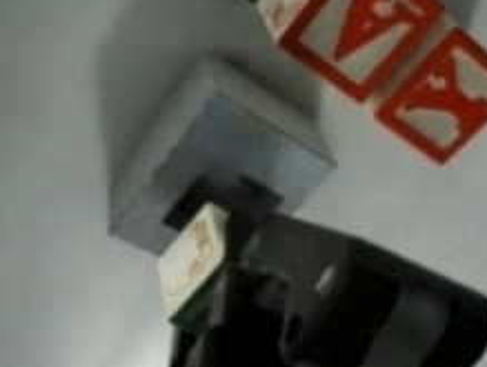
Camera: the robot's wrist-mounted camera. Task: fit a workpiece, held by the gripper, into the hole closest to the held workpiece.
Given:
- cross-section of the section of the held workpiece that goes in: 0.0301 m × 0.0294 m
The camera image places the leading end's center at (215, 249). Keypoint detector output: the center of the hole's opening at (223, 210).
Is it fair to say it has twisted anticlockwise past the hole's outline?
No

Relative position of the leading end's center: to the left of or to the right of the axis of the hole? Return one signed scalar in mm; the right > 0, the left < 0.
-6

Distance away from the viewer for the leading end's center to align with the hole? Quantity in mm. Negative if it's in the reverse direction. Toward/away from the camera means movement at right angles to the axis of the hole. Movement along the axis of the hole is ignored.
-8

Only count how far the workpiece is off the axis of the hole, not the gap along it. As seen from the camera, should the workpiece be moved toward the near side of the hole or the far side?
near

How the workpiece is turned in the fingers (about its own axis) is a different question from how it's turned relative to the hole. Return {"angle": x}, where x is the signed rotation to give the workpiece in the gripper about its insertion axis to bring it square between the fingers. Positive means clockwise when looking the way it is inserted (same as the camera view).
{"angle": -11}

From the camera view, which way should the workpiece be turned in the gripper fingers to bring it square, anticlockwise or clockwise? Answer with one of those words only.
anticlockwise
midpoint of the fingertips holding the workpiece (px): (231, 270)
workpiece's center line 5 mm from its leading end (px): (218, 258)
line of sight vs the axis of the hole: 37°
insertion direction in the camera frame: [-0.12, -0.65, 0.75]
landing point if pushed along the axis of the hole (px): (211, 231)
